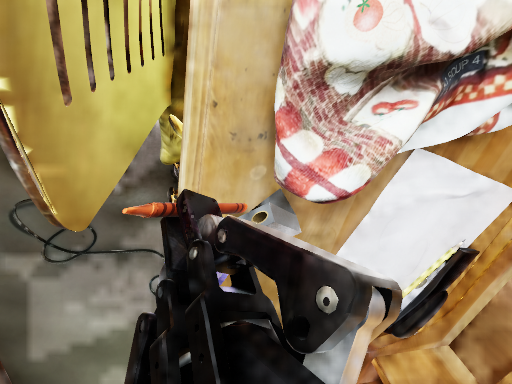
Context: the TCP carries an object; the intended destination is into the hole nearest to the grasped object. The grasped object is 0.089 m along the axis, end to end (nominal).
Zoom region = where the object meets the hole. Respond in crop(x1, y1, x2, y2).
crop(190, 140, 290, 240)
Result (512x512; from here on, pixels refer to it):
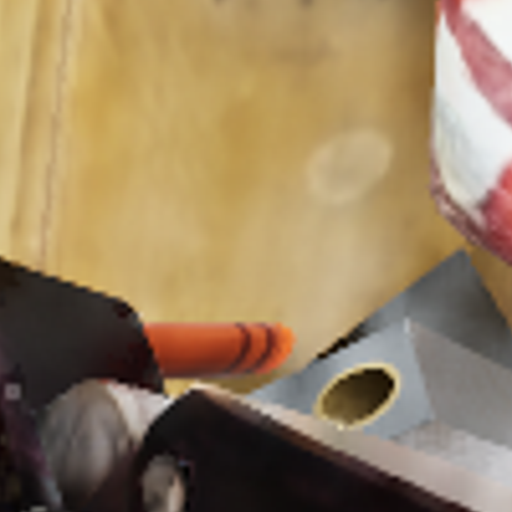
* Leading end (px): (265,349)
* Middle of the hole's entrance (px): (356,396)
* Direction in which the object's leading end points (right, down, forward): [0.55, 0.04, 0.83]
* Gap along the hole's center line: 15.1 mm
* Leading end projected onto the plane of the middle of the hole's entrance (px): (324,372)
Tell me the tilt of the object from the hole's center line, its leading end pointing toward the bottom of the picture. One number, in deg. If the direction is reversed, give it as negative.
-13
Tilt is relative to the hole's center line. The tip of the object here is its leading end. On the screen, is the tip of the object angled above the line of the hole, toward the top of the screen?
Yes
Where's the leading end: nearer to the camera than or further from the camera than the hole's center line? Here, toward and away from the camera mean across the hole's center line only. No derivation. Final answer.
Further
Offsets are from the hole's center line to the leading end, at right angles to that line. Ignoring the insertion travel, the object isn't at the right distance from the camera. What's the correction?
Bring it closer to the camera.
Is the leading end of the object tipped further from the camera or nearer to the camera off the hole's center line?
Further
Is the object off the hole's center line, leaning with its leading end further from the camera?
Yes
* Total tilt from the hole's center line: 14 degrees
